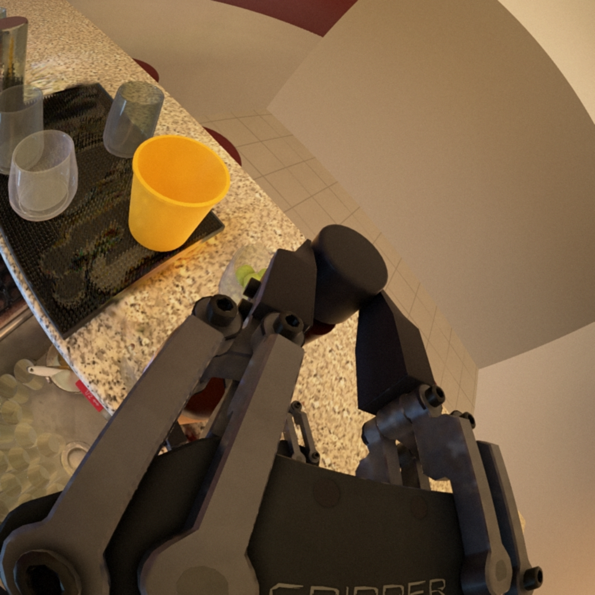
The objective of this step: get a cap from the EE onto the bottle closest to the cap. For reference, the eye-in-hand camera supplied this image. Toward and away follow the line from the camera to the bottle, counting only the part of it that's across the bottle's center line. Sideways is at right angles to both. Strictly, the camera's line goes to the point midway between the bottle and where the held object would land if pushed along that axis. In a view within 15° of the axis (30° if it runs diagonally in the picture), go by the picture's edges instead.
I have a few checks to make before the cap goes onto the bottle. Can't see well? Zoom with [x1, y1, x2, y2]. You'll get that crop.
[240, 220, 400, 380]
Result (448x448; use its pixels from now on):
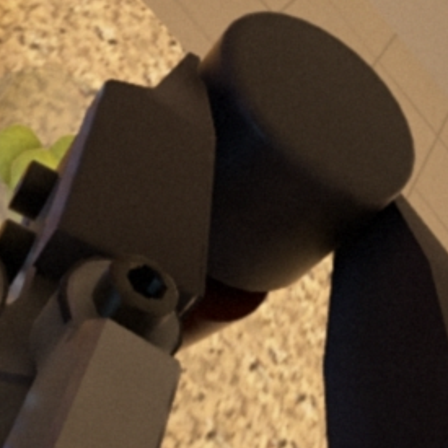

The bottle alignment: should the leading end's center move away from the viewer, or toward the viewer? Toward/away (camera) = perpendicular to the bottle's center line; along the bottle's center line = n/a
toward

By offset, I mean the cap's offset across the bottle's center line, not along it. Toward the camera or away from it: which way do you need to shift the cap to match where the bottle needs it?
Toward

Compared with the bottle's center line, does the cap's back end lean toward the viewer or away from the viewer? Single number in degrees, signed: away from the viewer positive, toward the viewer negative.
0
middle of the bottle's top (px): (206, 228)
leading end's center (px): (230, 198)
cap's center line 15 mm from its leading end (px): (288, 136)
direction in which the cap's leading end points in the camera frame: [-0.47, 0.54, 0.70]
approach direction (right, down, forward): [-0.58, 0.40, 0.71]
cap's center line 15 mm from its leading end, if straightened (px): (301, 151)
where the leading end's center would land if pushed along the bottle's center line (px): (216, 207)
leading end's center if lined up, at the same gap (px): (220, 219)
